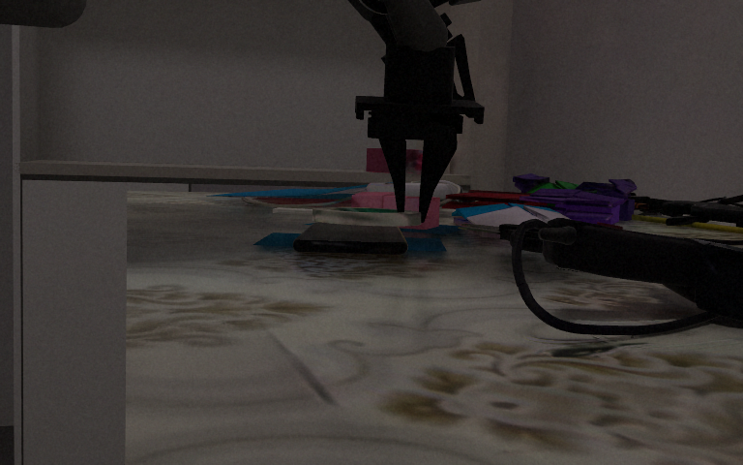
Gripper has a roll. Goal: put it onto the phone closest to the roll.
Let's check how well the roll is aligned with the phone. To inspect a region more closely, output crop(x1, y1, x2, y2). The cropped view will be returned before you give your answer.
crop(260, 100, 530, 370)
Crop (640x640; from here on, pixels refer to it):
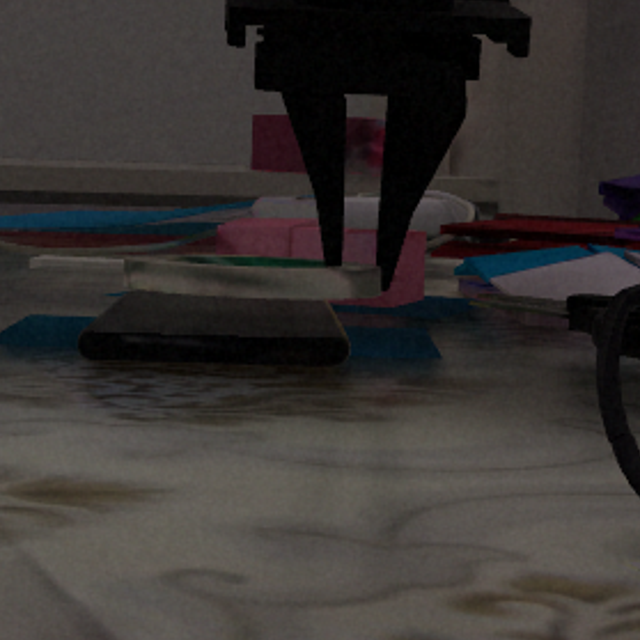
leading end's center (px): (252, 288)
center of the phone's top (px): (219, 310)
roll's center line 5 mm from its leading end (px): (252, 275)
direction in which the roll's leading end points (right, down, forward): [-0.04, 1.00, 0.08]
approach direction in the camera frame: [-0.04, 1.00, 0.09]
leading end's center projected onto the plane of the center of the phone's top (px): (251, 305)
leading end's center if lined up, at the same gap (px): (220, 292)
